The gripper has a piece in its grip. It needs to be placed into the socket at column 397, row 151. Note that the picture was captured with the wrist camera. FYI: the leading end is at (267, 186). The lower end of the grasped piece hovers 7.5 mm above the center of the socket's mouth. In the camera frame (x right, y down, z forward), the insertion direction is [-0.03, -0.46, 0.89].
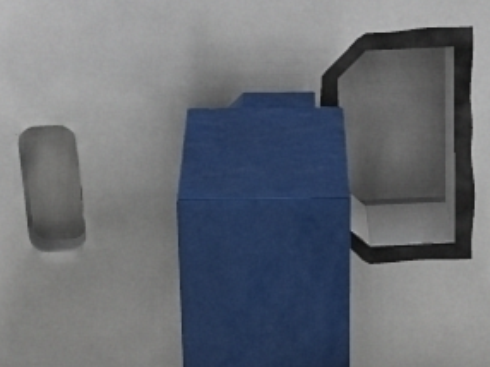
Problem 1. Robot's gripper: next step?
Shift the piece 10.9 mm right and 1.5 mm to the far side. Then push it straight in.
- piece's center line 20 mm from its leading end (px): (266, 302)
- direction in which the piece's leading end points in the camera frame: [-0.02, -0.44, 0.90]
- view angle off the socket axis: 24.6°
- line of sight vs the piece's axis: 24.3°
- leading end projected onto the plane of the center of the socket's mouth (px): (266, 148)
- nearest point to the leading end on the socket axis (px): (404, 189)
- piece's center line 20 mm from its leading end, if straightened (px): (271, 307)
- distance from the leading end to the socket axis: 11.0 mm
